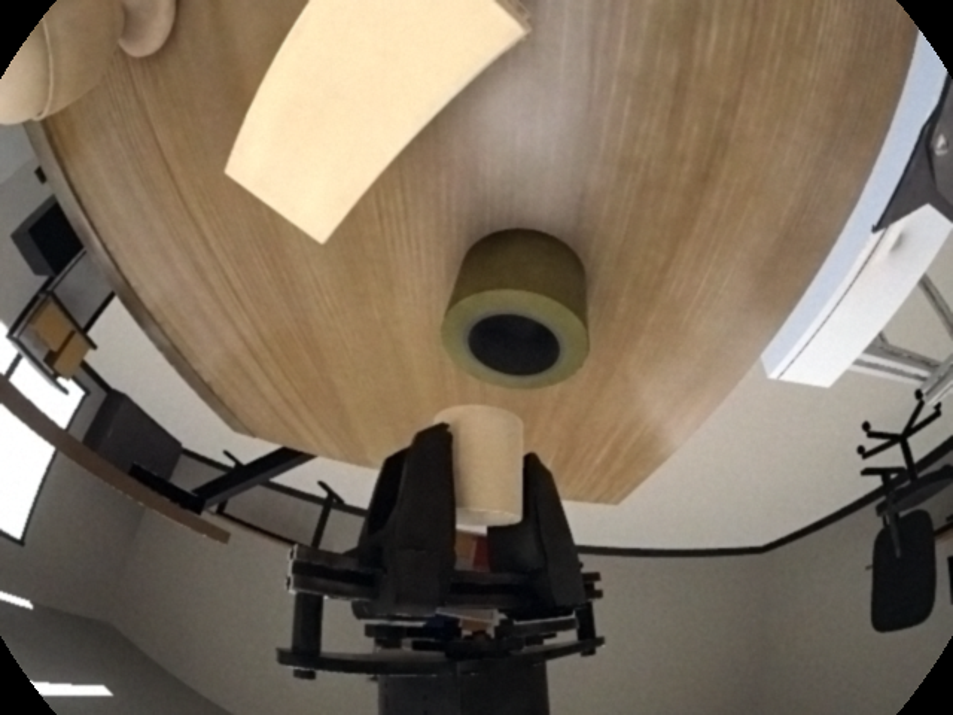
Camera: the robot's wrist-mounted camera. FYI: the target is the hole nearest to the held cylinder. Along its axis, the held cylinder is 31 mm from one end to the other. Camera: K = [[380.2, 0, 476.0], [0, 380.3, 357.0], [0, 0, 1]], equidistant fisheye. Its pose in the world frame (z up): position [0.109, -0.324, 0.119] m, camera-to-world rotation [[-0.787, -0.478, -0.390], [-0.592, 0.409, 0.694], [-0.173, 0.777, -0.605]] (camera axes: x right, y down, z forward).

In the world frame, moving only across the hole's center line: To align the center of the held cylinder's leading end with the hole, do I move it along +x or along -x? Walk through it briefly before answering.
Move right ≈ 7.1 mm, along [-0.83, -0.56, 0.00]
Move to the far side ≈ -7.4 mm, along [-0.56, 0.83, 0.00]
x: 7.1 × -0.83 + -7.4 × -0.56 = -1.7 mm
Final answer: -x
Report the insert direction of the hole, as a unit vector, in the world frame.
[0.00, 0.00, -1.00]
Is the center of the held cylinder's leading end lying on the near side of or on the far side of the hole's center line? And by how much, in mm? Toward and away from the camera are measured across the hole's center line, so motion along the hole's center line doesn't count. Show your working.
Leading end at (479, 423), hole at (513, 347)
Gap along the axis ≈ 27.5 mm
Pushed straight in, it lands at (491, 357)
Its miss has a component of 13.1 px to the far side
Scale that way ≈ 1.77 px/mm
Offset = 13.1 / 1.77 = 7.4 mm
Final answer: far side, 7.4 mm
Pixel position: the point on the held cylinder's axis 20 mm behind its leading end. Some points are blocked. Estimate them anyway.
(475, 483)
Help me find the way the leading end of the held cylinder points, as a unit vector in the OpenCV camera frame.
[0.05, -0.83, 0.55]
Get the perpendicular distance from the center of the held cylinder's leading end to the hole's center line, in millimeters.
10.2 mm
